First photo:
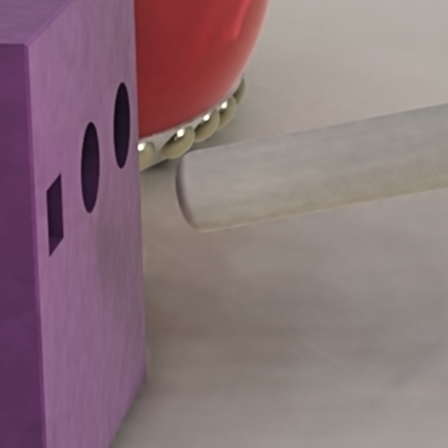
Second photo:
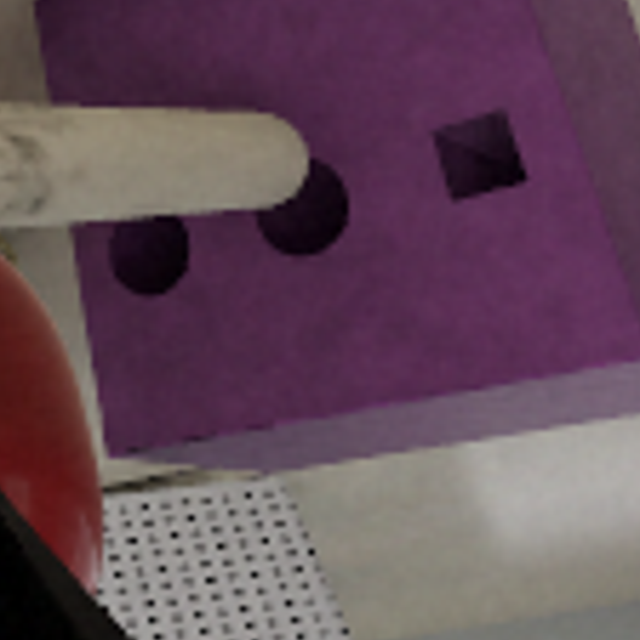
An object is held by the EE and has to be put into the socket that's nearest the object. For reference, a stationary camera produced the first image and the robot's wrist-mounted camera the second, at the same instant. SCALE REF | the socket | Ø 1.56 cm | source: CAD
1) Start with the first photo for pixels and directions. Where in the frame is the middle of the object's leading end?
(183, 194)
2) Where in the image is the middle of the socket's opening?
(90, 167)
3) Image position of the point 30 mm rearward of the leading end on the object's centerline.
(355, 162)
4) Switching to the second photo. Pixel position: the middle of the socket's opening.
(300, 206)
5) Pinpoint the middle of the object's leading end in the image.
(267, 159)
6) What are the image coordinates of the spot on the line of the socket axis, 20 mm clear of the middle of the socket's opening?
(231, 183)
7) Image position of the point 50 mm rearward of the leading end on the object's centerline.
(97, 163)
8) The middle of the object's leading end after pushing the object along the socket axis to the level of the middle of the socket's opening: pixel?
(324, 179)
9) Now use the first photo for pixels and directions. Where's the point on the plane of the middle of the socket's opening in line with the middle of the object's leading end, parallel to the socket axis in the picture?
(85, 192)
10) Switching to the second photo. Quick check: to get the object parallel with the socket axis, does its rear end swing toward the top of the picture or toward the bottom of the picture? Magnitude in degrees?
up, 8.9 deg
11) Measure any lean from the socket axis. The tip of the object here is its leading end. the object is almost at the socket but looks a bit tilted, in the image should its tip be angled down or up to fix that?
its tip should be angled down.
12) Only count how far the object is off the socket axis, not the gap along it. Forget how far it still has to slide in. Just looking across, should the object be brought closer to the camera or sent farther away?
farther away
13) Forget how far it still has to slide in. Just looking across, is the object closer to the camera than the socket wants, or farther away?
closer
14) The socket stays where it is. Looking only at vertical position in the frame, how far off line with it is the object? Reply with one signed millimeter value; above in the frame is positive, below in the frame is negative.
+5 mm
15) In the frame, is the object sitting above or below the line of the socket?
Above
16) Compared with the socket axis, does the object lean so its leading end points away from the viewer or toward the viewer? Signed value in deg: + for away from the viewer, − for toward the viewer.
9.3
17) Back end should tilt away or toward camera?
away
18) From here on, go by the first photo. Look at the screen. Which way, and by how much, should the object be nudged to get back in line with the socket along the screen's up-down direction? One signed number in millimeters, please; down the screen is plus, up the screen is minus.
-4 mm
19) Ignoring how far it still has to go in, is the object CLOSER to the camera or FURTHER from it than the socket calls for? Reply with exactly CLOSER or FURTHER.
CLOSER
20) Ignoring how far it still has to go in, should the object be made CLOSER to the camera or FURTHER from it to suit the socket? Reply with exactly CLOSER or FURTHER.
FURTHER
